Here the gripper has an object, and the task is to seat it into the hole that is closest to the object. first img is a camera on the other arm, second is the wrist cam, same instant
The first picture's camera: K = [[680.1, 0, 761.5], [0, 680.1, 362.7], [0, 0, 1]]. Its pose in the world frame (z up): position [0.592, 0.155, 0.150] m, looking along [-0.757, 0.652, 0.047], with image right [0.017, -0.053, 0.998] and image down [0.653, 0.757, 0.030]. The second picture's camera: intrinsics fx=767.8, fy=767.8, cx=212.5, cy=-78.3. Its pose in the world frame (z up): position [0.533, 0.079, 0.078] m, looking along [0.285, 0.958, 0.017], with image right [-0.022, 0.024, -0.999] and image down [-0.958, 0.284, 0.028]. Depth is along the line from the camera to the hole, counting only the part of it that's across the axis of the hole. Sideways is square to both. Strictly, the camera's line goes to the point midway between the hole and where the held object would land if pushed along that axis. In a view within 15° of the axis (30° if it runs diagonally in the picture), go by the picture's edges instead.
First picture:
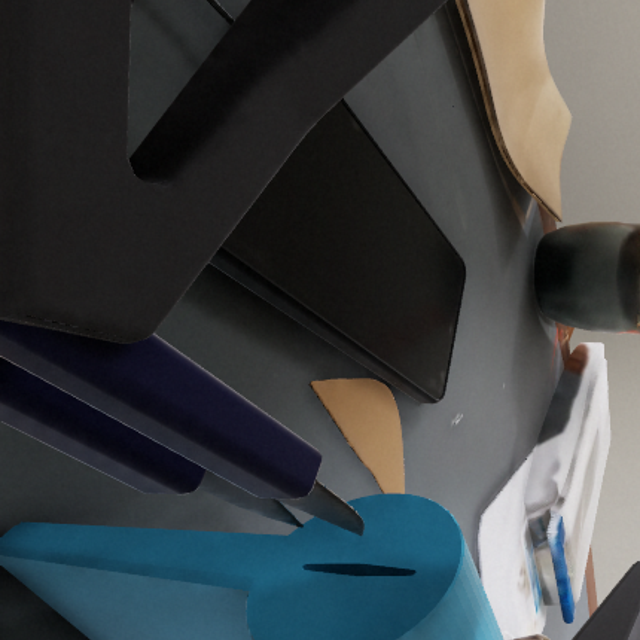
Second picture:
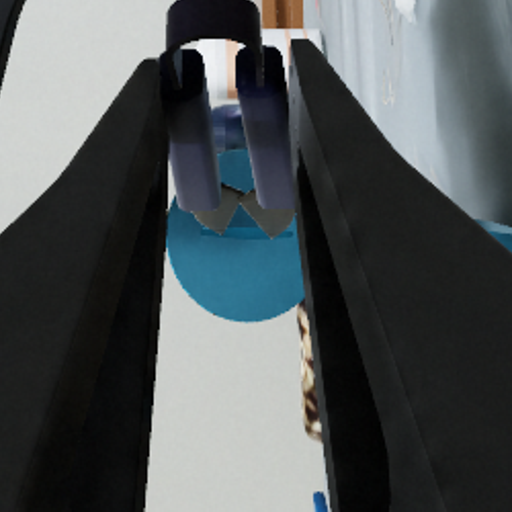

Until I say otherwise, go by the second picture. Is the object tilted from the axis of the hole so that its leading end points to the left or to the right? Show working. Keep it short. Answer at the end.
Leading end at (246, 236)
50 mm back along its center line: (234, 161)
If it were straight, that would be at (252, 269)
The difference has a component of 16.1 px to the left
At about 5.82 px/mm, that's 16.1 / 5.82 = 2.8 mm
Its back end leans asin(2.8 / 50) = 3° that way, so its leading end points to the right
=> Right
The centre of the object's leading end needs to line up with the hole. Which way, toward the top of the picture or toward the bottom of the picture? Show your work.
Leading end at (246, 236), hole at (246, 233)
Gap along the axis ≈ 14.3 mm
Pushed straight in, it lands at (245, 230)
Its miss has a component of 2.9 px toward the top of the picture
Scale that way ≈ 4.35 px/mm
Offset = 2.9 / 4.35 = 0.7 mm
=> Down
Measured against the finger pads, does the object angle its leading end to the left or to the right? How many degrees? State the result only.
2° right
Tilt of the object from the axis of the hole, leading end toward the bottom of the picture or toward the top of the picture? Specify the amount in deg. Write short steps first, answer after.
Leading end at (246, 236)
50 mm back along its center line: (234, 161)
If it were straight, that would be at (252, 269)
The difference has a component of 106.5 px toward the top of the picture
At about 6.21 px/mm, that's 106.5 / 6.21 = 17.1 mm
Its back end leans asin(17.1 / 50) = 20° that way, so its leading end points toward the bottom of the picture
=> 20° down
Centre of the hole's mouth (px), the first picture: (359, 569)
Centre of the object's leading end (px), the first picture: (333, 530)
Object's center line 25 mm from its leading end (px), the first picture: (263, 488)
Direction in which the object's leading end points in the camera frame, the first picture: [-0.10, 0.48, 0.87]
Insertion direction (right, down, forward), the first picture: [-0.05, 0.76, 0.65]
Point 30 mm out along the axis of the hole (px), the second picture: (249, 248)
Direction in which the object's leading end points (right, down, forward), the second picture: [0.08, 0.60, 0.80]
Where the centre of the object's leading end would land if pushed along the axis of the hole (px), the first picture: (358, 572)
